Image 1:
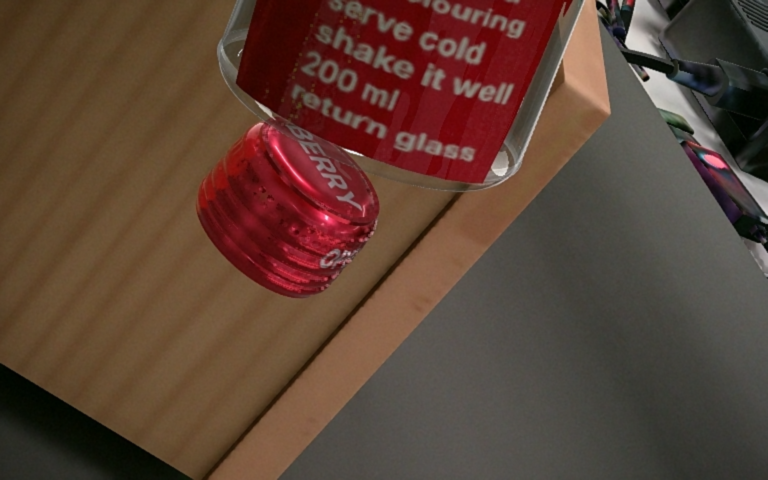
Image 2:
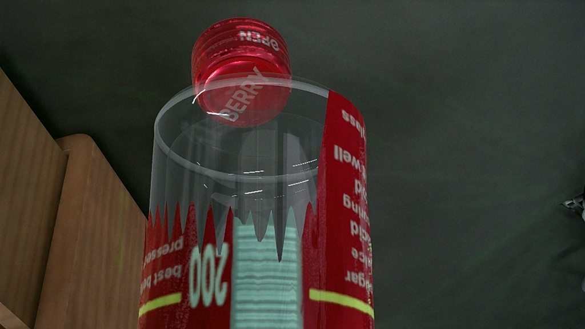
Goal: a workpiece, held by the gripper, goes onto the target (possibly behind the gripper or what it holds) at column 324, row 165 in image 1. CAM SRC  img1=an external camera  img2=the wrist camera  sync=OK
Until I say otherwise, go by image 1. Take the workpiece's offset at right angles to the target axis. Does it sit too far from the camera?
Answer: No.
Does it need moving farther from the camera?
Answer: Yes.
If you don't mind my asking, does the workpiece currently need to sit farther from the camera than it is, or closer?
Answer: farther
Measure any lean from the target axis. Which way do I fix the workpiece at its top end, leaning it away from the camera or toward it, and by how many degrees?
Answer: Toward the camera, 4°
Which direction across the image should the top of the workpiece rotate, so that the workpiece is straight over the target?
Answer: Right
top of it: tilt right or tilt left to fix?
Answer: right
